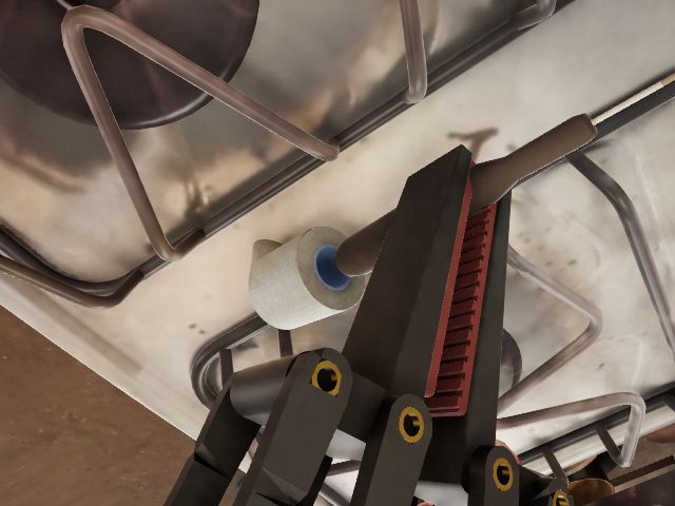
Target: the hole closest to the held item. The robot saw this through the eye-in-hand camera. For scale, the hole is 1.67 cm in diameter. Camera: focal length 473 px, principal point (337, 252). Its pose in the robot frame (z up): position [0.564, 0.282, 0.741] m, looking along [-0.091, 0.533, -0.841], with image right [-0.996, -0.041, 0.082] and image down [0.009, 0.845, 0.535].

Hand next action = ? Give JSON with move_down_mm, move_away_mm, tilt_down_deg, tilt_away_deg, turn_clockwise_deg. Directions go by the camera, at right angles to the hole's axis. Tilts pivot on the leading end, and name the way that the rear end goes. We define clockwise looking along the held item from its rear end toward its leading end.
{"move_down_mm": -0.4, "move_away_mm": 2.5, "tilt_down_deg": 3, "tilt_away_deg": 1, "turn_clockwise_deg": 0}
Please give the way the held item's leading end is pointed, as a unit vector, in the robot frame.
[0.54, 0.71, -0.46]
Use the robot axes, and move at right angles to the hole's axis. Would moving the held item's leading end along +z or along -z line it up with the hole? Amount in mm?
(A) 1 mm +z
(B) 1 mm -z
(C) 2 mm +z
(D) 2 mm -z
D
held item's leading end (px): (345, 262)
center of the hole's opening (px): (333, 267)
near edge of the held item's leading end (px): (334, 267)
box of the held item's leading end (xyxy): [332, 247, 357, 277]
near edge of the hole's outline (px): (318, 273)
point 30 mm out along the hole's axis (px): (386, 242)
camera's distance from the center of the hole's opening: 18.8 cm
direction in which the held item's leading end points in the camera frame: [-0.60, 0.36, 0.71]
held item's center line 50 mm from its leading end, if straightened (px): (451, 213)
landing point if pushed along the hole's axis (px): (329, 269)
